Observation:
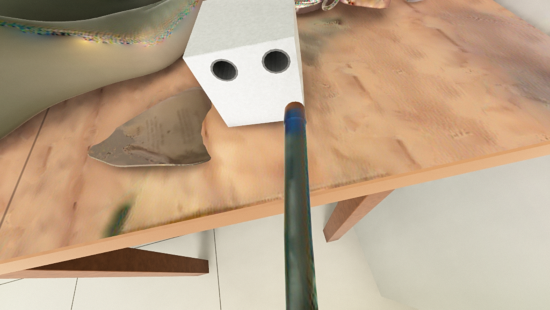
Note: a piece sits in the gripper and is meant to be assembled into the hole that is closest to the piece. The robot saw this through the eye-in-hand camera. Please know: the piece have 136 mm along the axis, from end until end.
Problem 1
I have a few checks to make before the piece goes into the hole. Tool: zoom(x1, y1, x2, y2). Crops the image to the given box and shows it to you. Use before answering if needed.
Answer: zoom(190, 10, 380, 200)
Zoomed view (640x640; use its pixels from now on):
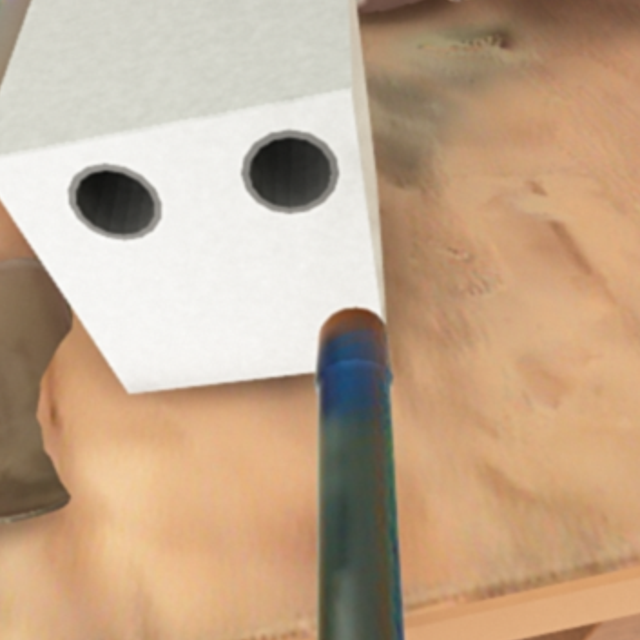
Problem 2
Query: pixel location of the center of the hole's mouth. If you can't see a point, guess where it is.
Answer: (290, 174)
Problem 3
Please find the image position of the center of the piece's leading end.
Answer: (353, 324)
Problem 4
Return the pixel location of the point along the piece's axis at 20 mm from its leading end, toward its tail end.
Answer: (357, 469)
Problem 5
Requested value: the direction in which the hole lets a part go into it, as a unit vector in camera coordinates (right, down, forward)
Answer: [0.02, -0.87, 0.49]
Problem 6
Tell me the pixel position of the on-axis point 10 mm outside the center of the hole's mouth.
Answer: (289, 222)
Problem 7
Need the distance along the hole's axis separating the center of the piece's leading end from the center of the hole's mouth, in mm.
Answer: 31.4
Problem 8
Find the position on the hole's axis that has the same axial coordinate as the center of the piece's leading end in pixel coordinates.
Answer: (286, 342)
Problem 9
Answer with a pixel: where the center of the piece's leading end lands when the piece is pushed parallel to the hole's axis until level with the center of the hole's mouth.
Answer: (347, 153)
